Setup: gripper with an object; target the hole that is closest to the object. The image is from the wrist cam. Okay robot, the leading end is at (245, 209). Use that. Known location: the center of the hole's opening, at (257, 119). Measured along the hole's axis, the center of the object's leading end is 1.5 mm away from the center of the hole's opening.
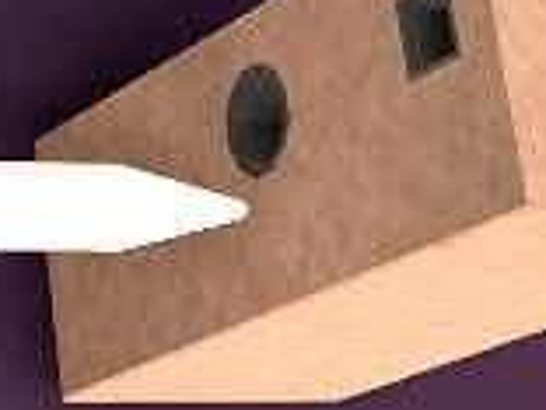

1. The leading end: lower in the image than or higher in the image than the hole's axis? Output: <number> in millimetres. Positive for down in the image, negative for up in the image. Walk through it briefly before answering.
Leading end at (245, 209), hole at (257, 119)
Gap along the axis ≈ 1.5 mm
Pushed straight in, it lands at (257, 209)
Its miss has a component of 89.8 px down in the image
Scale that way ≈ 9.65 px/mm
Offset = 89.8 / 9.65 = 9.3 mm
Answer: 9.3
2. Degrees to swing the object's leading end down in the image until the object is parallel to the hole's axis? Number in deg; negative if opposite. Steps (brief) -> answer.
Leading end at (245, 209)
20 mm back along its center line: (76, 206)
If it were straight, that would be at (78, 203)
The difference has a component of 3.6 px down in the image
At about 10.06 px/mm, that's 3.6 / 10.06 = 0.4 mm
Its rear end leans asin(0.4 / 20) = 1° that way, so its leading end points up in the image
Answer: 1
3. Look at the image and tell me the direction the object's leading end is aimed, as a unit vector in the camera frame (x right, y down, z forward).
[0.90, 0.07, 0.42]
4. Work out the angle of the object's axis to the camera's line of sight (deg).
57°
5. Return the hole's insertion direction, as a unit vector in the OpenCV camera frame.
[0.90, 0.09, 0.43]
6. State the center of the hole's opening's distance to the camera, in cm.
26.4 cm
